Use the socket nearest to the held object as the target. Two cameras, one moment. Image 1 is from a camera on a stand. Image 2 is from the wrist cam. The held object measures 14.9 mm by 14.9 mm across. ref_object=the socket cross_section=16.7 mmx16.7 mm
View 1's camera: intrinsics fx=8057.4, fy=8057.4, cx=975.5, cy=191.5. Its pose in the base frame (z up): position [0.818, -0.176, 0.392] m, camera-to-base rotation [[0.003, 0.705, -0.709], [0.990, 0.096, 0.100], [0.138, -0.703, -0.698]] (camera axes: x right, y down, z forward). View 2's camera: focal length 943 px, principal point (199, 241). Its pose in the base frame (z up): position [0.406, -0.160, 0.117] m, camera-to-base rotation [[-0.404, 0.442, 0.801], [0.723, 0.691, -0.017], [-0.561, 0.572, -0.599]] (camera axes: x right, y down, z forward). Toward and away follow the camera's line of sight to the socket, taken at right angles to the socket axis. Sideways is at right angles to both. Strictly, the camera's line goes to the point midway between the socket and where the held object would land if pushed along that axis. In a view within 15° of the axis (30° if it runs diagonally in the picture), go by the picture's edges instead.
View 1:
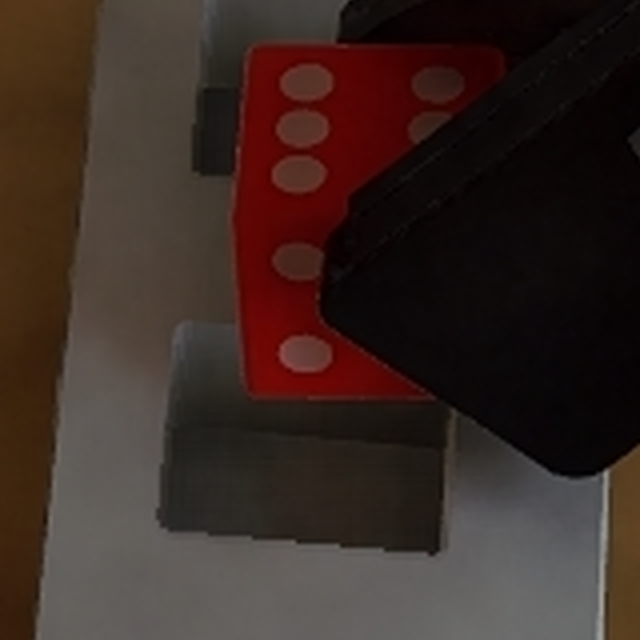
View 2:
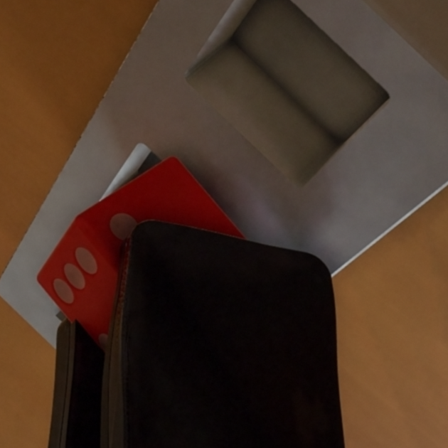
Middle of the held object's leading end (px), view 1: (379, 312)
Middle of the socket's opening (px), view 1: (310, 436)
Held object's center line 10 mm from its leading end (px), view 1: (372, 189)
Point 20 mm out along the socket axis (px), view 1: (338, 193)
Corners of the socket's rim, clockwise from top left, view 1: (175, 319), (460, 346), (448, 555), (155, 529)
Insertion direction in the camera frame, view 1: [-0.14, 0.70, 0.70]
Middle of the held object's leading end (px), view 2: (192, 235)
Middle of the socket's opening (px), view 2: (165, 225)
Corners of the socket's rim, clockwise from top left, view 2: (140, 140), (247, 242), (188, 301), (93, 209)
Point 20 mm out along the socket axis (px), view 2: (57, 330)
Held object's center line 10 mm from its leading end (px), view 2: (130, 280)
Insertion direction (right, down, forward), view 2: [0.56, -0.57, 0.60]
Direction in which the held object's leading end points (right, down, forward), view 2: [0.64, -0.48, 0.60]
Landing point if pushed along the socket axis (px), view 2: (210, 217)
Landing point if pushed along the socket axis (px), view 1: (373, 355)

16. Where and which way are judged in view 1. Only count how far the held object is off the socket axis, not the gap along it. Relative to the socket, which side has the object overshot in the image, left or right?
Right

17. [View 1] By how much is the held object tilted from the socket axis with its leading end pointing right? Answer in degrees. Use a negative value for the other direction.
7.2

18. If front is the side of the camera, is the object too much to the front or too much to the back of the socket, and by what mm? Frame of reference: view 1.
Too much to the back, 7 mm.

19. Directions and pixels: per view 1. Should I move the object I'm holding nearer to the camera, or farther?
I should move it nearer.
